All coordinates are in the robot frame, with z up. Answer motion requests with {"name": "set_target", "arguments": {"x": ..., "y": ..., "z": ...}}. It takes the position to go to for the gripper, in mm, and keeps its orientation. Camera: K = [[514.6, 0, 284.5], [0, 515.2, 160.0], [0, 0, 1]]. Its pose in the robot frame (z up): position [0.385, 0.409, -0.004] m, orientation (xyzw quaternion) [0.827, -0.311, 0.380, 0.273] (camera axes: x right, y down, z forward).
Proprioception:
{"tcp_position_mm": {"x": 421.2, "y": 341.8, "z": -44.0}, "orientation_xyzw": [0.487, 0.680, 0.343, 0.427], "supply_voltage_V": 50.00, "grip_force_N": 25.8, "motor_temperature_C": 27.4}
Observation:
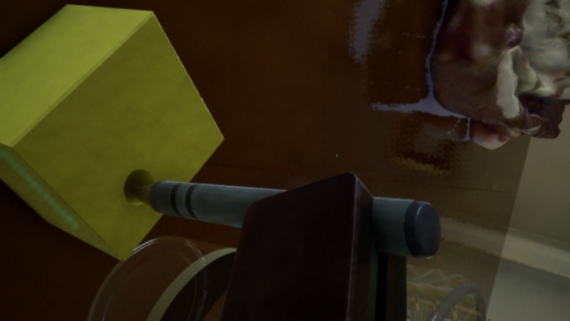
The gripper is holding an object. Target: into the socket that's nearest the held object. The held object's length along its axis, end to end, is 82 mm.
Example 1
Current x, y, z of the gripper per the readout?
{"x": 421.2, "y": 341.8, "z": -44.0}
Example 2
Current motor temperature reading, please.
27.4 C
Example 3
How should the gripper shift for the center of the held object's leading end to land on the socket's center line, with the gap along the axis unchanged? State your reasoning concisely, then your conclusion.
Now at {"x": 421.2, "y": 341.8, "z": -44.0}
Move by {"x": 2.3, "y": -0.8, "z": 0.0}
x: 421.2 + 2.3 = 423.5
y: 341.8 - 0.8 = 341.0
z: -44.0 + 0.0 = -44.0
Answer: {"name": "set_target", "arguments": {"x": 423.5, "y": 341.0, "z": -44.0}}
